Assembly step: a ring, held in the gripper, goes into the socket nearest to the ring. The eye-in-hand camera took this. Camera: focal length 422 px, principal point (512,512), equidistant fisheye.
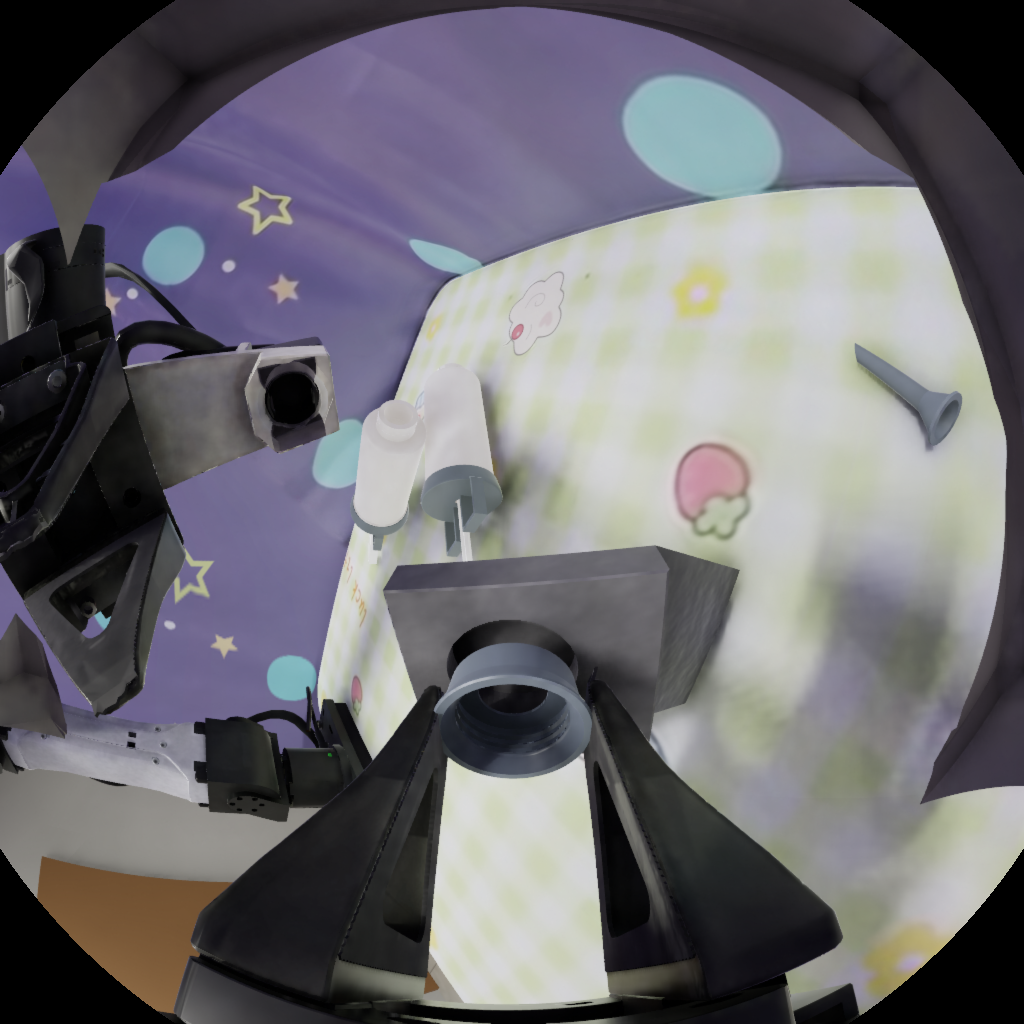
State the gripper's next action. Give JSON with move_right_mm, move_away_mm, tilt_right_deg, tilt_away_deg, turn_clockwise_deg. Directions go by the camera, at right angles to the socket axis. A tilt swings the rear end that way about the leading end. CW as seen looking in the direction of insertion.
{"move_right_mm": -0.5, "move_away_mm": 0.0, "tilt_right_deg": -1, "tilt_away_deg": 1, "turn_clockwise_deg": 0}
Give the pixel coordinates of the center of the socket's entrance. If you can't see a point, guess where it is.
(512,672)
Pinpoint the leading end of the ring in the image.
(513,689)
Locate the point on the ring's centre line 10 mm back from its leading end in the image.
(512,718)
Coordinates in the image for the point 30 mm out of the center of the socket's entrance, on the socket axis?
(505,765)
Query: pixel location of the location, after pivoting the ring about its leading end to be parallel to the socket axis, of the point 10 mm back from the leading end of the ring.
(511,718)
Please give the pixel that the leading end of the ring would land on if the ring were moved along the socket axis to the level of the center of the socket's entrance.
(514,672)
